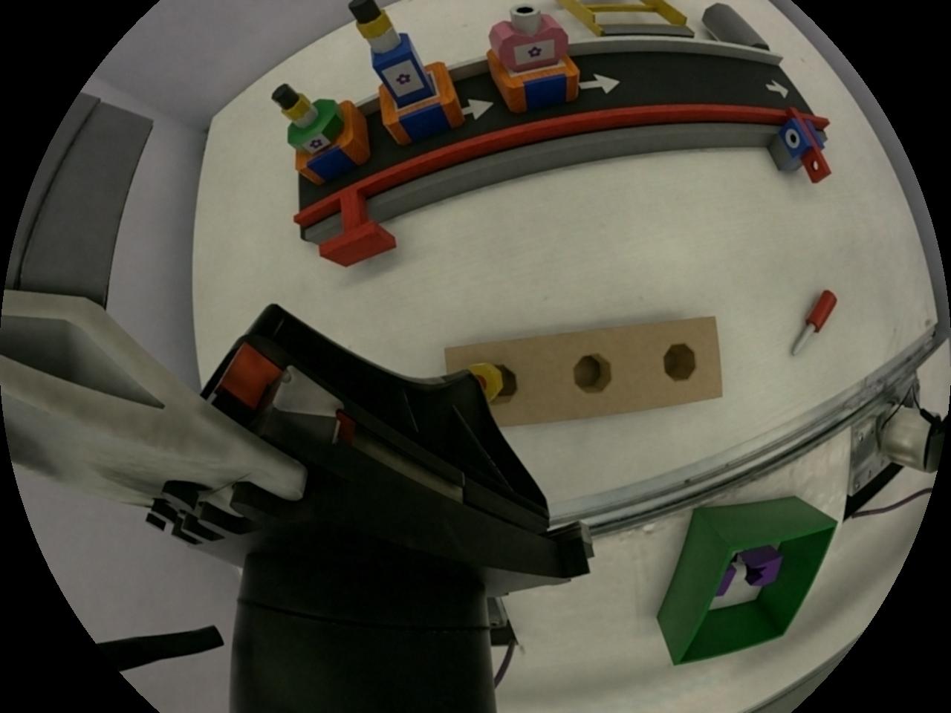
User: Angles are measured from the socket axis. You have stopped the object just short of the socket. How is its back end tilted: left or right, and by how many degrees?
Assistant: Left, 10°

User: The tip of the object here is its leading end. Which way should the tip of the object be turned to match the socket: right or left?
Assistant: Left

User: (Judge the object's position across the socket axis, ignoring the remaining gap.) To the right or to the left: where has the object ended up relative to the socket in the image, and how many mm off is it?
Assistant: To the left, 1.9 mm

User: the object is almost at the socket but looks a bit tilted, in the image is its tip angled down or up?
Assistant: its tip is angled up.

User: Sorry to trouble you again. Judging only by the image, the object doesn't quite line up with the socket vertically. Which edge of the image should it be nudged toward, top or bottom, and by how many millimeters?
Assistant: Bottom, 5.1 mm

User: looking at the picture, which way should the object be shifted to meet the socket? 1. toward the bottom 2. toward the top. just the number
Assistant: 1
